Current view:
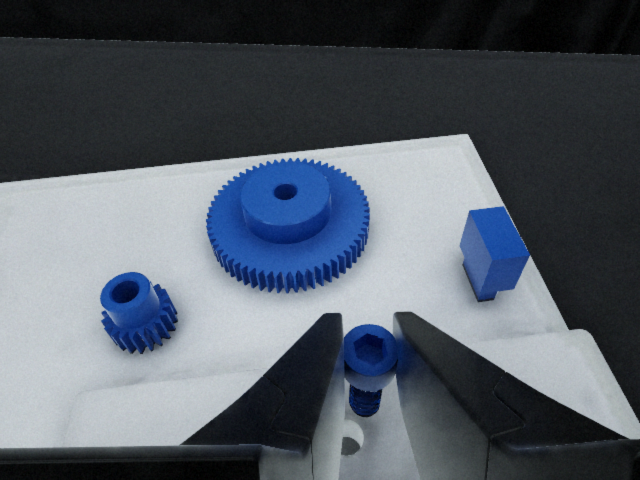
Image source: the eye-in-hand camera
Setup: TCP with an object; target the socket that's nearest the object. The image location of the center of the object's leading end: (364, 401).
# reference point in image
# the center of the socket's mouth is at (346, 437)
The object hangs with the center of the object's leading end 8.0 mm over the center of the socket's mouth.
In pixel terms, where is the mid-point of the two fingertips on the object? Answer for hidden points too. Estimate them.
(363, 334)

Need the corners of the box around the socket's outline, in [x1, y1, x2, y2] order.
[329, 419, 363, 455]

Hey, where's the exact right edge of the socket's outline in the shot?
(363, 438)

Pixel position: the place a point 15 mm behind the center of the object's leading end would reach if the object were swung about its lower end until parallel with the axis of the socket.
(366, 376)

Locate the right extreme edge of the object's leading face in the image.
(380, 403)

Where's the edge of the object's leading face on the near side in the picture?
(364, 417)

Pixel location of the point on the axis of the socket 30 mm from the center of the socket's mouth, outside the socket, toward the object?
(346, 389)

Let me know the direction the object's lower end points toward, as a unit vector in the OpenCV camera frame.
[0.03, 0.66, 0.75]

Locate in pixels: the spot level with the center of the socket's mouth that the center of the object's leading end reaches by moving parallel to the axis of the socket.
(363, 413)

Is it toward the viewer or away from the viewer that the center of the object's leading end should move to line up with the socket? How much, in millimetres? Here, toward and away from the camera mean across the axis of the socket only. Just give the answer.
toward, 6 mm

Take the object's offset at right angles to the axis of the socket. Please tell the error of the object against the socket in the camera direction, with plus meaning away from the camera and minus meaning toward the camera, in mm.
+6 mm

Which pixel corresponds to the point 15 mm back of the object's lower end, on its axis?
(367, 375)

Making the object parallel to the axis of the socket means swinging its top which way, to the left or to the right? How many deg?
left, 0.7°
